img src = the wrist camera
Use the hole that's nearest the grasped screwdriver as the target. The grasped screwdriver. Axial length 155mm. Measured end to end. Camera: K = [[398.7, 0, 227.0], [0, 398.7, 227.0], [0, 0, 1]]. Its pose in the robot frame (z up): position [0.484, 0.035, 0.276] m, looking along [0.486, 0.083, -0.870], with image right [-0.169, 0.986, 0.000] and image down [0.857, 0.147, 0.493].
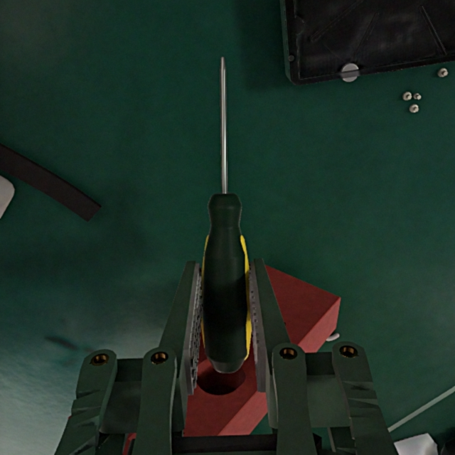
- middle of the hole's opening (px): [219, 374]
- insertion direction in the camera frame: [0.01, 0.87, 0.49]
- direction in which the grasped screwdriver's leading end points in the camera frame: [0.01, 0.98, 0.19]
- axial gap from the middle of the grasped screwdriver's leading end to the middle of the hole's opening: 2.4 mm
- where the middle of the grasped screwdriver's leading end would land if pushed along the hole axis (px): [226, 371]
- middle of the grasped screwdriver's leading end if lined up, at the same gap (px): [219, 371]

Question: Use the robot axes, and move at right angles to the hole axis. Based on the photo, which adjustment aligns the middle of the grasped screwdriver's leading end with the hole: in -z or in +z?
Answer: +z

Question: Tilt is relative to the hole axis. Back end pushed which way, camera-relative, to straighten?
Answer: Toward the camera.

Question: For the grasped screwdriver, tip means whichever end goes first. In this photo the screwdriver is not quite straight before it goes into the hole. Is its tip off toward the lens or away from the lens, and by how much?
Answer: Toward the lens, 19°

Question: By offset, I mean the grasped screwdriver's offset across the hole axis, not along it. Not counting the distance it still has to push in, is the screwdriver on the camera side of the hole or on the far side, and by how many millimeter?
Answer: On the far side, 1.7 mm.

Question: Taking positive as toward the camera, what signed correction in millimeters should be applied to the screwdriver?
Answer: +1.7 mm

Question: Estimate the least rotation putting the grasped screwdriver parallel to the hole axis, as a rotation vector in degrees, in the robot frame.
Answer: [-3, 19, 0]

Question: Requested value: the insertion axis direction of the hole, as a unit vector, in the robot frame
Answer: [0.98, 0.18, 0.00]

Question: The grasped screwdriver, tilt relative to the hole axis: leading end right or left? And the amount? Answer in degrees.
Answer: 1° left
